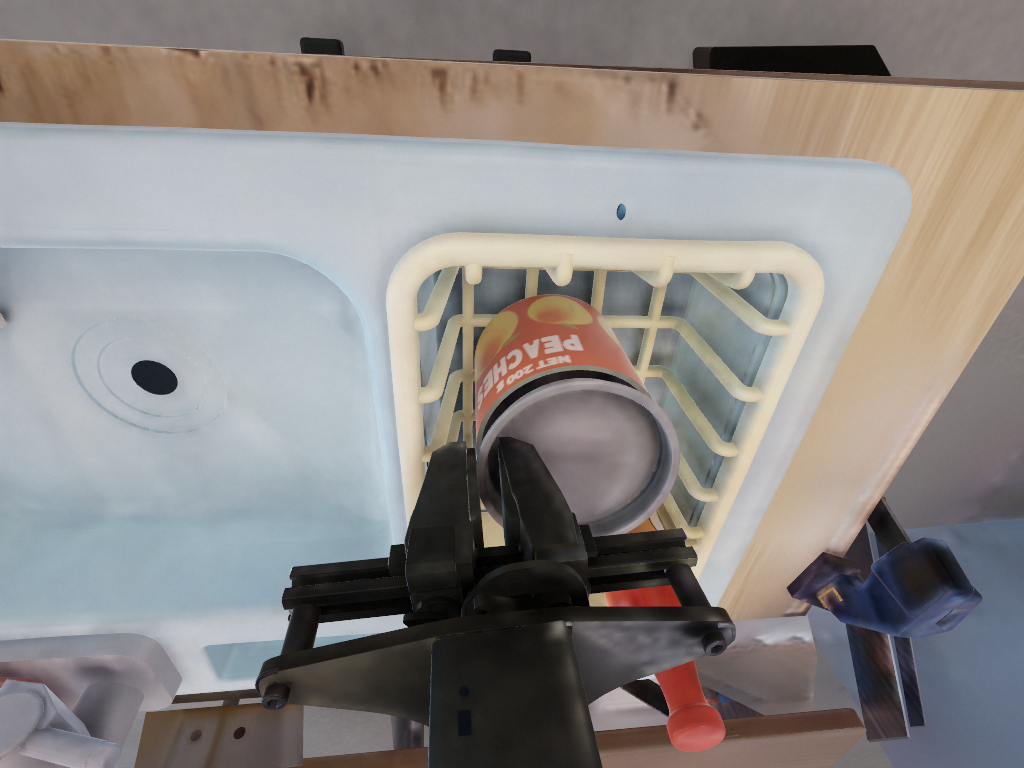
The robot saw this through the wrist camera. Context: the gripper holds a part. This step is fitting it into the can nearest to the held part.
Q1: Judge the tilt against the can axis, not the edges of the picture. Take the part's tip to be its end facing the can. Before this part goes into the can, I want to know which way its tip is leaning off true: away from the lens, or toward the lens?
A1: Away from the lens

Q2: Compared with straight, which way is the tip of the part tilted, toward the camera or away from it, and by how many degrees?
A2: Away from the camera, 6.5°

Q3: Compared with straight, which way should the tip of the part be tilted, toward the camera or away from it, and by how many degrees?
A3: Toward the camera, 6.5°
